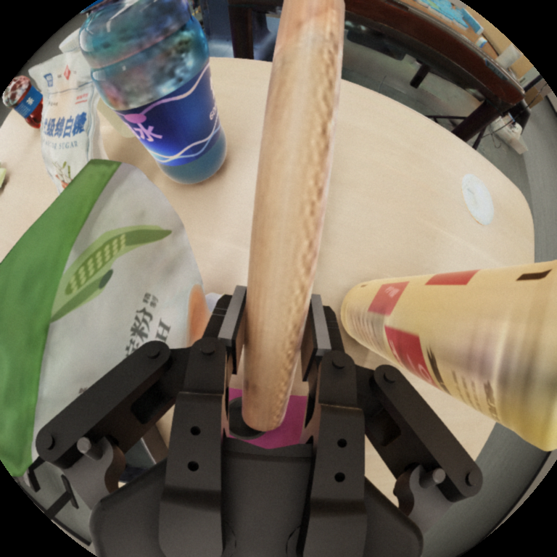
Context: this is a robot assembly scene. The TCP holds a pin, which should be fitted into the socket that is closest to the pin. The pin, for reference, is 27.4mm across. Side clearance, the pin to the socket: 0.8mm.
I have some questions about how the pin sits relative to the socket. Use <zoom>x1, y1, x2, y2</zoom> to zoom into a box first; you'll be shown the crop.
<zoom>160, 280, 350, 470</zoom>
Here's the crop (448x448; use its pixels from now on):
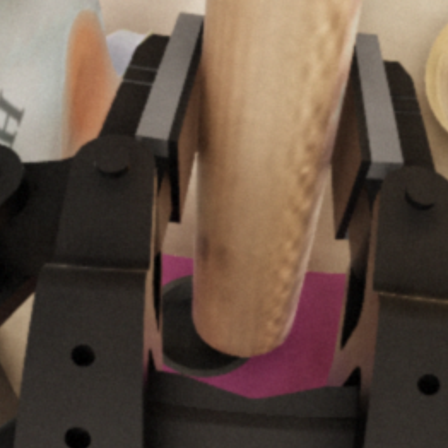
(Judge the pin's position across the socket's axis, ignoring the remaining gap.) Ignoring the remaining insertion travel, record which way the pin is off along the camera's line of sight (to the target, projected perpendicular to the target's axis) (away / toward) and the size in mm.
Away, 1.1 mm
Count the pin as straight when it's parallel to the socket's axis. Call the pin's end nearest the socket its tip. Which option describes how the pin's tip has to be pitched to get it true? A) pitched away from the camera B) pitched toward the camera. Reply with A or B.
A
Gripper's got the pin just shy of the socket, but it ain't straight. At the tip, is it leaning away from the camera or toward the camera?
Toward
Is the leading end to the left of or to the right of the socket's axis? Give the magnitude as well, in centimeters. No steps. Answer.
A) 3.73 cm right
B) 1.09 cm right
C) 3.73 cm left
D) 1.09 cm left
B
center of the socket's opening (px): (202, 323)
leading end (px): (242, 317)
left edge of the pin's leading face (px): (192, 312)
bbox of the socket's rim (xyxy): [150, 280, 254, 370]
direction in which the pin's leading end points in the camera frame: [-0.11, 0.93, 0.36]
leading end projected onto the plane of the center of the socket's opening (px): (241, 324)
